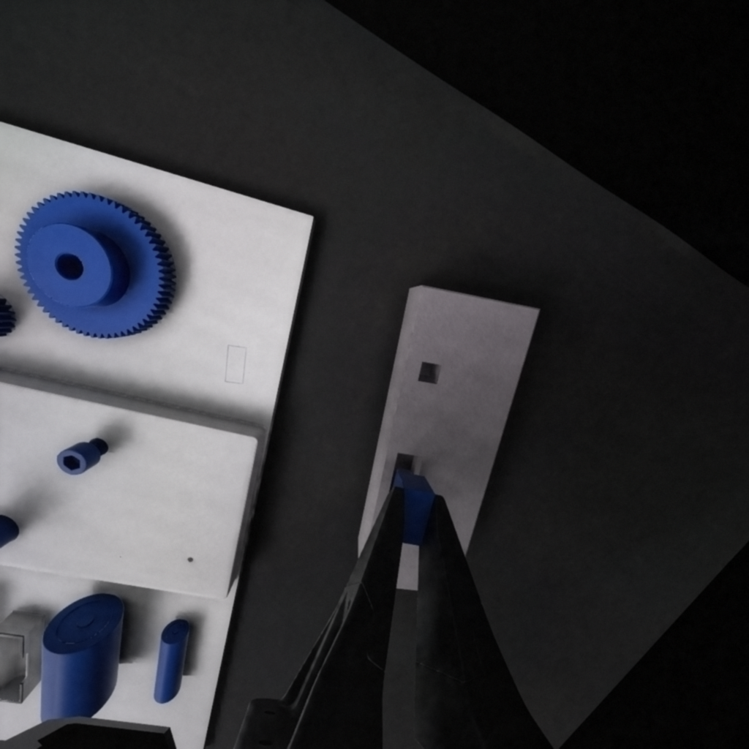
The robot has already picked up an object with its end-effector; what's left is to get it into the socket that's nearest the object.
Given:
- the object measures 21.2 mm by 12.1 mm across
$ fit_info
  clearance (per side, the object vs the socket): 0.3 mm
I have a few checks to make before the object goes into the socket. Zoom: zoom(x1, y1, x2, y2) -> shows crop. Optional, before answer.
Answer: zoom(330, 440, 460, 570)
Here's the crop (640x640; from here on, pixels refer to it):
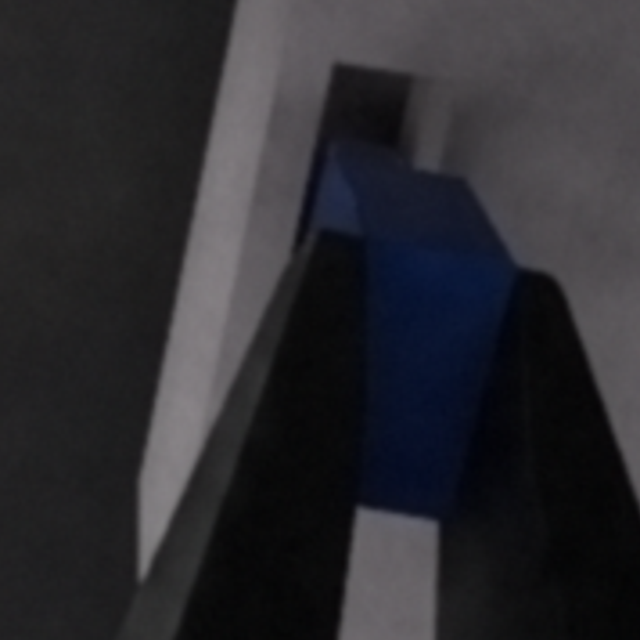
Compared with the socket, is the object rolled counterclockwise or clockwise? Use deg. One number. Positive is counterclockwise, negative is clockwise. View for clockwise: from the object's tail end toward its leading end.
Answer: -3
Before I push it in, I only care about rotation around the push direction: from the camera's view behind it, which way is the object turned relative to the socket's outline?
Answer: Clockwise
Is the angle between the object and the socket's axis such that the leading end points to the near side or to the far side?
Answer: Far side
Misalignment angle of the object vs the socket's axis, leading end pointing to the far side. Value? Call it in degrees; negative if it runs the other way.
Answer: 9
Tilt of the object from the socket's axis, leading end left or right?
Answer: Left
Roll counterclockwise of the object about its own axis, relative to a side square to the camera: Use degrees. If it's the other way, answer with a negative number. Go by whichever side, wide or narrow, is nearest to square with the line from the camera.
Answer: -35
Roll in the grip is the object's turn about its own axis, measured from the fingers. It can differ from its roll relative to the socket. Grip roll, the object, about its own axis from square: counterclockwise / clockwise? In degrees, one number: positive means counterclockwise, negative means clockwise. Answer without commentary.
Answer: 1
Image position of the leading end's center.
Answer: (351, 229)
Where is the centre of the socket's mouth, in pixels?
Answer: (373, 170)
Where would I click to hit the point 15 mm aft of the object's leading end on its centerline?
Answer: (382, 307)
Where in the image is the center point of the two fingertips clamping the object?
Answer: (401, 262)
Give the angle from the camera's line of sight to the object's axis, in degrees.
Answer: 26
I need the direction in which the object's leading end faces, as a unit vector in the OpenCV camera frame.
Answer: [-0.09, -0.07, 0.99]
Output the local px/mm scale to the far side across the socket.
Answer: 8.9
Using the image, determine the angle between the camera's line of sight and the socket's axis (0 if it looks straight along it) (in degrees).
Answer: 33
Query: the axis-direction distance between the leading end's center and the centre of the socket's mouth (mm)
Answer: 8.3
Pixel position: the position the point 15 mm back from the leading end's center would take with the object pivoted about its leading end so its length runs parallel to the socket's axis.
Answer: (375, 334)
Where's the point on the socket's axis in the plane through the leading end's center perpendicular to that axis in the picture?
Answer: (387, 219)
